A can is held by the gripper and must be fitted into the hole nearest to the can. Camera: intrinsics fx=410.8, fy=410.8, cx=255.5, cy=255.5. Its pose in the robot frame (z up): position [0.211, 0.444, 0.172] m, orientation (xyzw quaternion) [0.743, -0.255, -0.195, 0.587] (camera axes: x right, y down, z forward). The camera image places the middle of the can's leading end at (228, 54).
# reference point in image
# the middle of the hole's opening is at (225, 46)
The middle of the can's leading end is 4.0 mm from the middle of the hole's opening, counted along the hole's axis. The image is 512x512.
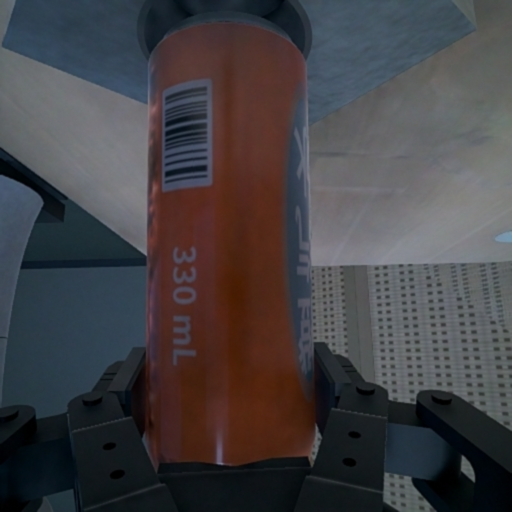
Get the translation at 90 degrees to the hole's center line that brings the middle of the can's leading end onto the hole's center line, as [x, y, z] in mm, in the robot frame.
[-1.0, 0.3, 0.0]
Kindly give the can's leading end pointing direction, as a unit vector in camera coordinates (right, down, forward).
[-0.01, -1.00, 0.08]
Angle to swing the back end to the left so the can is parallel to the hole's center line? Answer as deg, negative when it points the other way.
0.9
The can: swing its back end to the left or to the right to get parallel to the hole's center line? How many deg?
left, 0.9°
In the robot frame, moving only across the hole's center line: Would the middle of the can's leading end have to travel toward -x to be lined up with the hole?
yes
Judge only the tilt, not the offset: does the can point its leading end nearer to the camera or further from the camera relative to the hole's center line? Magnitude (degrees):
nearer, 8.7°
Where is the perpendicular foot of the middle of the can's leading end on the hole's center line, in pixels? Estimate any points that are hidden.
(225, 55)
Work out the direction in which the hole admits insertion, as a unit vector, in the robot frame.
[0.00, 0.00, -1.00]
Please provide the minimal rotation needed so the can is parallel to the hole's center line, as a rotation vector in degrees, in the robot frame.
[-7, 5, 0]
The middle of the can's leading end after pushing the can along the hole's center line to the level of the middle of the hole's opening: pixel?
(228, 45)
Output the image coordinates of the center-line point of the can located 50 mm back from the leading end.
(229, 188)
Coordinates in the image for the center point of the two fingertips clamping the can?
(230, 372)
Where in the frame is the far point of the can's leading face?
(227, 87)
